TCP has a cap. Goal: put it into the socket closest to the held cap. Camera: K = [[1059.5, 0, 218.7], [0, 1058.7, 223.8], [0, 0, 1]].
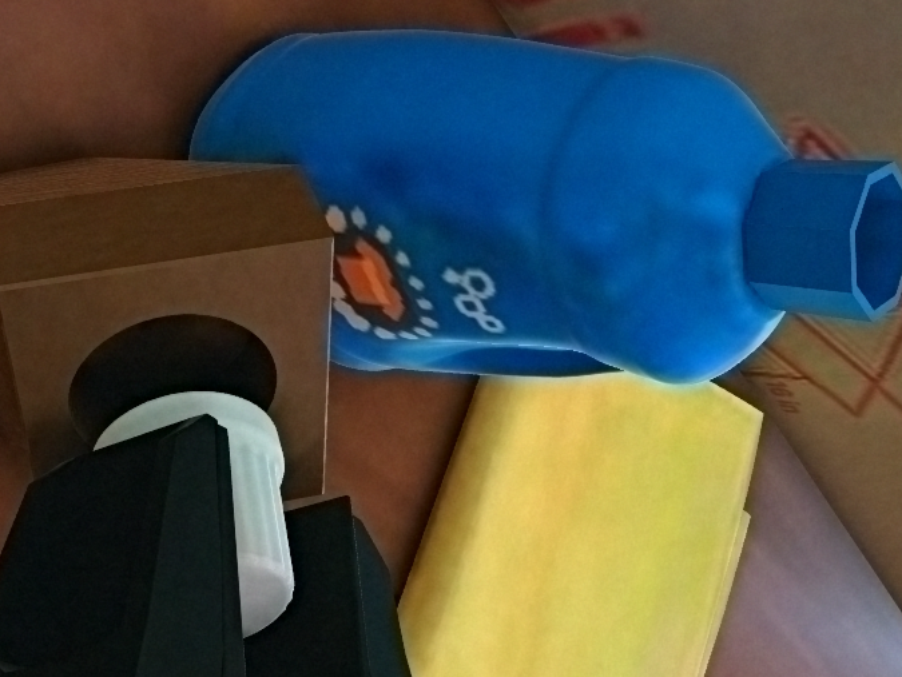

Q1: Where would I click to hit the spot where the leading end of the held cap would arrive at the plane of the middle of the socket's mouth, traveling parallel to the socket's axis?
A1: (179, 425)
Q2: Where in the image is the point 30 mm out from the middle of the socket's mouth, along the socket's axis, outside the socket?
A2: (214, 580)
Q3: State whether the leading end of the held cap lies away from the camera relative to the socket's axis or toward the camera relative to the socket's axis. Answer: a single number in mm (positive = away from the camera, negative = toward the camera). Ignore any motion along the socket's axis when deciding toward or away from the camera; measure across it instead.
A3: +6
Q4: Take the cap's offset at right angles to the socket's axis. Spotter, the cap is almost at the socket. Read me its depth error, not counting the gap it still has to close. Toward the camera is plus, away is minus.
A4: -6 mm
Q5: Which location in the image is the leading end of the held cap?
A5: (184, 449)
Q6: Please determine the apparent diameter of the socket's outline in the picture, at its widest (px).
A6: 211 px
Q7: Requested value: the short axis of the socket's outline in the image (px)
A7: 148 px
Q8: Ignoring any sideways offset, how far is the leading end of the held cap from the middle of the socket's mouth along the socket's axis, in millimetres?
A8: 5 mm
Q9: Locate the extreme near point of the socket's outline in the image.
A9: (157, 317)
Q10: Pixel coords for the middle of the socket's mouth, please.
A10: (174, 394)
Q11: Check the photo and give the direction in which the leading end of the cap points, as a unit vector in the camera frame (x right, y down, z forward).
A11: [-0.17, -0.65, 0.74]
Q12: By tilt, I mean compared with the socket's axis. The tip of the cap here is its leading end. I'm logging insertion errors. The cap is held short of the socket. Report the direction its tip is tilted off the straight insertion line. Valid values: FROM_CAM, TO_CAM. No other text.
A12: TO_CAM
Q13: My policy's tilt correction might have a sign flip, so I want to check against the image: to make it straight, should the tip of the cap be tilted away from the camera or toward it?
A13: The tip should be tilted away from the camera.
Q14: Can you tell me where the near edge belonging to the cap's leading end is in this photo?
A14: (171, 389)
